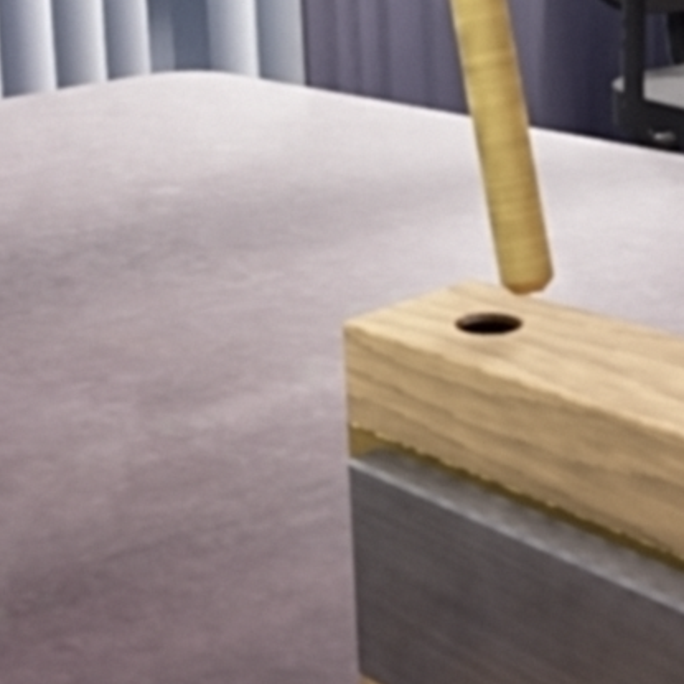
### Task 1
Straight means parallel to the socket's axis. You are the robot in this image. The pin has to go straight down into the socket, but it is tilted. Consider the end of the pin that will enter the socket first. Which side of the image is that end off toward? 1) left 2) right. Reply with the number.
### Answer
2
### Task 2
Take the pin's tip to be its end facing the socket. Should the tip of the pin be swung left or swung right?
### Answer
It should be swung left.
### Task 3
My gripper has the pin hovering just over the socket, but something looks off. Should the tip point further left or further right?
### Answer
Further left.
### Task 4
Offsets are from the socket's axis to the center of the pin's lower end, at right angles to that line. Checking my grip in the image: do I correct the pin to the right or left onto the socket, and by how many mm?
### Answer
Left, 4.6 mm
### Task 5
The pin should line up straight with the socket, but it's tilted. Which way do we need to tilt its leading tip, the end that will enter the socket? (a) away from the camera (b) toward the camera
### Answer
a
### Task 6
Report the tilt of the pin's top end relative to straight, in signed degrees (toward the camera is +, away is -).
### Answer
-14°
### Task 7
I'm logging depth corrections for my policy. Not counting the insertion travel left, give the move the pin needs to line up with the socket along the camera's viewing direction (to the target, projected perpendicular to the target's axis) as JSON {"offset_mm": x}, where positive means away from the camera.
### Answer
{"offset_mm": 7.2}
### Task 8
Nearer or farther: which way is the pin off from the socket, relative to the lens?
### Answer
Nearer
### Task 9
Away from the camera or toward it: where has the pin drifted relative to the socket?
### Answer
Toward it
